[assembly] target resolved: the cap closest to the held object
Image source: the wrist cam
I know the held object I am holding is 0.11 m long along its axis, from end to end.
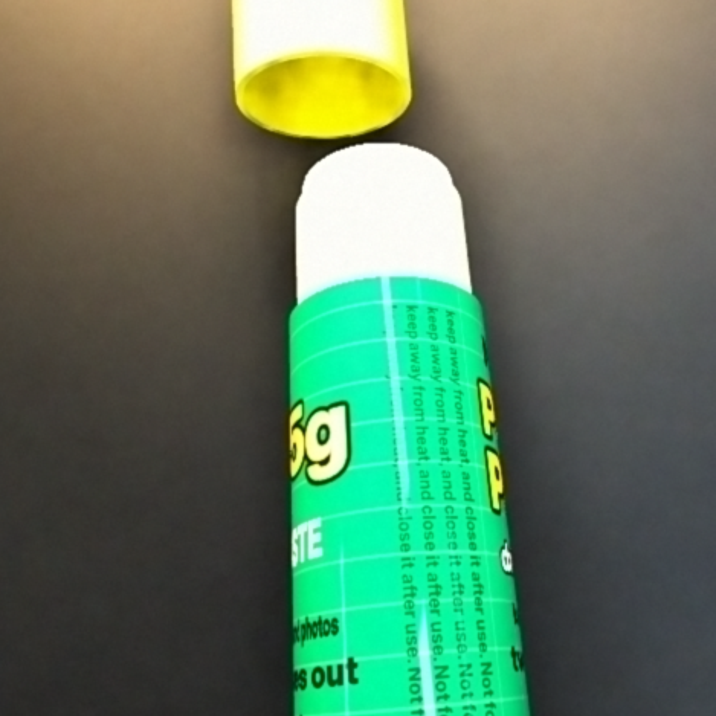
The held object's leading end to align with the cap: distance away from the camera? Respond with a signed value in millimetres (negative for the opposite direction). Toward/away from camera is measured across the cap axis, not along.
2.8
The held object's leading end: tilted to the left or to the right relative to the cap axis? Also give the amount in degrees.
1° right
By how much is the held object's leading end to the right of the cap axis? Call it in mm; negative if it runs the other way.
8.0
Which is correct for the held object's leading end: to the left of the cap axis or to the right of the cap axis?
right
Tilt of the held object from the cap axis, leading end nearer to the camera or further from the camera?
further
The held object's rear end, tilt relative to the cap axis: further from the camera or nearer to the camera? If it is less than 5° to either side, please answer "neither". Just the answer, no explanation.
nearer
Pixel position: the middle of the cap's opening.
[324, 100]
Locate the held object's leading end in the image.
[377, 187]
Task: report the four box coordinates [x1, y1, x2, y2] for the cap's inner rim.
[242, 56, 402, 136]
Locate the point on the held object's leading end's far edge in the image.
[378, 227]
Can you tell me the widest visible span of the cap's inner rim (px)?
160
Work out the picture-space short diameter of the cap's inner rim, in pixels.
79
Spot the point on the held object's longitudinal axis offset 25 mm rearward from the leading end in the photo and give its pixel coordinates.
[386, 323]
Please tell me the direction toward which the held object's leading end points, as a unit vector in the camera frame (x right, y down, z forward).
[-0.08, -0.91, 0.40]
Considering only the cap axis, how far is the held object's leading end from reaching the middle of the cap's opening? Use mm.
17.8 mm
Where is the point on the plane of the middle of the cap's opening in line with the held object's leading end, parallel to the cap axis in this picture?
[370, 89]
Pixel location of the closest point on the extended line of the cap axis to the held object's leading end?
[330, 196]
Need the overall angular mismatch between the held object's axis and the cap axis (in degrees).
12
